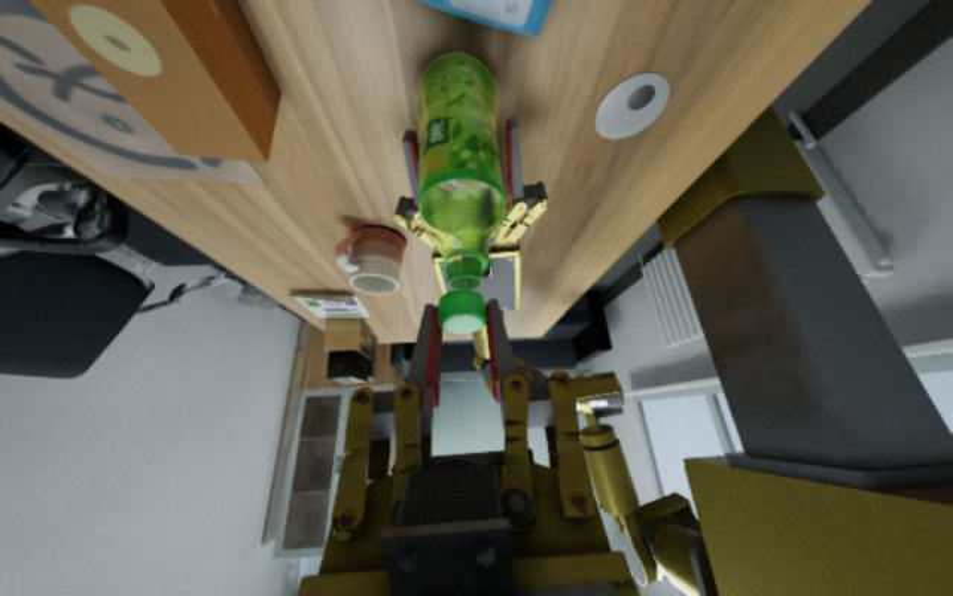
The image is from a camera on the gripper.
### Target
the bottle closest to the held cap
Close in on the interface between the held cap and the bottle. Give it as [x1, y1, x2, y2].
[410, 220, 560, 370]
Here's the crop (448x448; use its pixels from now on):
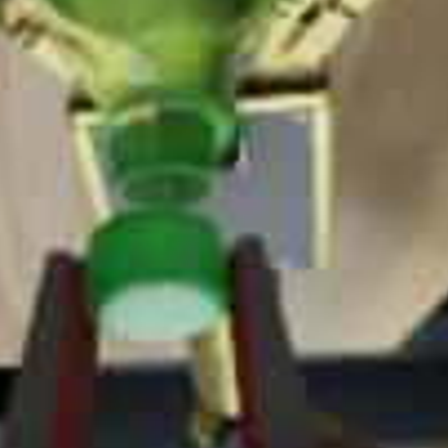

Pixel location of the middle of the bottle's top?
[166, 189]

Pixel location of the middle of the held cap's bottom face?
[155, 241]

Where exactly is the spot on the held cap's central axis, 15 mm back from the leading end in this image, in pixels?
[158, 305]

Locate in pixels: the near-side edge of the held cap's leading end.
[153, 205]

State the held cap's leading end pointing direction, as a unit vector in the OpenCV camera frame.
[-0.06, -0.86, 0.51]

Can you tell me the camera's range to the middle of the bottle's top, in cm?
19.6 cm

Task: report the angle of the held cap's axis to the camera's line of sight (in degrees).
59°

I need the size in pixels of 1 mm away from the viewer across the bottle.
1.9

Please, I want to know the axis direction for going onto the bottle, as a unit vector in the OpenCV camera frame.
[-0.05, -0.93, 0.37]

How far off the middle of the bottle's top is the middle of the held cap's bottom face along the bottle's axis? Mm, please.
13 mm

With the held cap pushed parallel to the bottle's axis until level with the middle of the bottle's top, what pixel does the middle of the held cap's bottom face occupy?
[153, 184]

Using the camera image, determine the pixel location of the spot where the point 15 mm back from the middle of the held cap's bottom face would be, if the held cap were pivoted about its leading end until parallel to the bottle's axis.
[157, 310]

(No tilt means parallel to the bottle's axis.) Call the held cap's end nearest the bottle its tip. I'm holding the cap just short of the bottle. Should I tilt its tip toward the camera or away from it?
Toward the camera.

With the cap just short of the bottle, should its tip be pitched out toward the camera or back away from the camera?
Out toward the camera

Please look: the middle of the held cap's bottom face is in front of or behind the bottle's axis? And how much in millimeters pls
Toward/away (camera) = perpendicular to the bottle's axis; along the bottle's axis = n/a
Can't tell exactly from this view: probably between 6 mm in front and 4 mm behind. I'd look again from closer, or from another side.
